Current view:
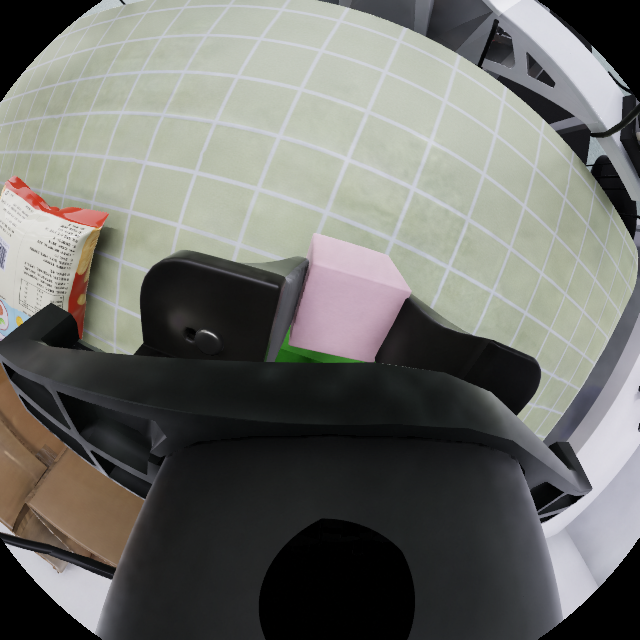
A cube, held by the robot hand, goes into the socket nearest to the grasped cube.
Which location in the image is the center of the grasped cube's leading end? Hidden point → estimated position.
(330, 329)

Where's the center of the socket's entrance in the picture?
(303, 373)

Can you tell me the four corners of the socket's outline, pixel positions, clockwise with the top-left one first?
(273, 345), (335, 366), (340, 406), (260, 381)

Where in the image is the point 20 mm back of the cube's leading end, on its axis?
(345, 290)

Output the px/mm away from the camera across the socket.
1.0

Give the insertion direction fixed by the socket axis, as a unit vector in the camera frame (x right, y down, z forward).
[-0.36, 0.88, 0.30]

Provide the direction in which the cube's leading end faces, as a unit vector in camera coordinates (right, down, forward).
[-0.28, 0.79, 0.54]

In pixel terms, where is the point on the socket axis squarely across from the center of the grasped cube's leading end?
(323, 324)

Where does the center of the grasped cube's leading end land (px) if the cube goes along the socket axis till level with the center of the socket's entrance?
(309, 378)

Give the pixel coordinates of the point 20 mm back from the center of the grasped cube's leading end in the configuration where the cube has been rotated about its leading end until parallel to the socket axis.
(347, 287)

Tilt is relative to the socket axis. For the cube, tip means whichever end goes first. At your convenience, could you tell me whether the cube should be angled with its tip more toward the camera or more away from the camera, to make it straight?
Toward

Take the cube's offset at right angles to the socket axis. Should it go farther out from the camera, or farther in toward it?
Farther out from the camera, 3 mm.

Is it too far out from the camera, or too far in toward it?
Too far in toward the camera, 3 mm.

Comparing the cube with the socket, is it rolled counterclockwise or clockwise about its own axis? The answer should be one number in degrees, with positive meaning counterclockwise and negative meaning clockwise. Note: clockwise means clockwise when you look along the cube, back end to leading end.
+5

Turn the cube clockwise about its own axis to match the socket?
yes

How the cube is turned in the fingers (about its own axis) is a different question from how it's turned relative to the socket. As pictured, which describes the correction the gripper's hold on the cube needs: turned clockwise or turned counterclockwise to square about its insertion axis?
It needs to be turned clockwise.

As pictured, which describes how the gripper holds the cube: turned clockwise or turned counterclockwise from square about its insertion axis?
It's held turned counterclockwise from square.

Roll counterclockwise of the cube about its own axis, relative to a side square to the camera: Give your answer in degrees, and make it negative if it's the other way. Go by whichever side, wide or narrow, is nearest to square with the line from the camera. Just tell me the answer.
+15

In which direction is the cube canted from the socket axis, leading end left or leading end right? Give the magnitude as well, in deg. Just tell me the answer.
1° right

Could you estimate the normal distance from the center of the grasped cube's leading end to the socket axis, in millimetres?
5
